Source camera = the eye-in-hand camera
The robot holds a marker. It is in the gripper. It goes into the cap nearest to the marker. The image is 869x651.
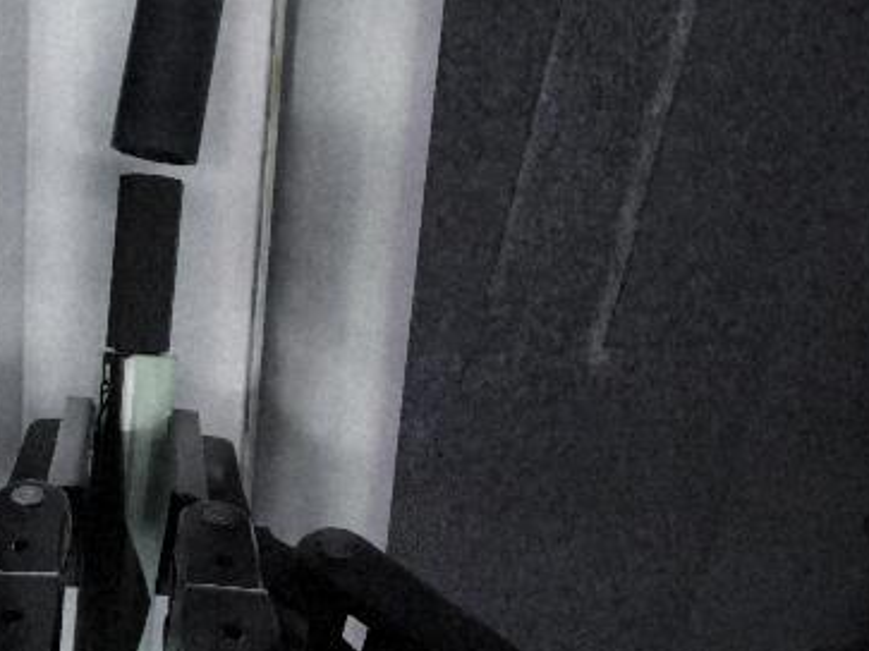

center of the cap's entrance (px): (153, 156)
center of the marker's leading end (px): (152, 179)
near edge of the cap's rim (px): (154, 150)
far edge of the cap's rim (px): (152, 160)
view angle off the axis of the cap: 82°
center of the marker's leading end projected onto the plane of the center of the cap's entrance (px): (156, 154)
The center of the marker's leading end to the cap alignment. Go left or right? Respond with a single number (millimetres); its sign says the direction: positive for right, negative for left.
-0.6
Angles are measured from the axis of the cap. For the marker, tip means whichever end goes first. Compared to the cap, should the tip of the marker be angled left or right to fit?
Right.
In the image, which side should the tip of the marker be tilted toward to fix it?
Right
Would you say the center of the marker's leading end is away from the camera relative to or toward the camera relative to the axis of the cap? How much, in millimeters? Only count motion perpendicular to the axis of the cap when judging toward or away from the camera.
Hard to tell from this view: probably between 15.0 mm toward and 1.0 mm away. A closer look or another angle would help.
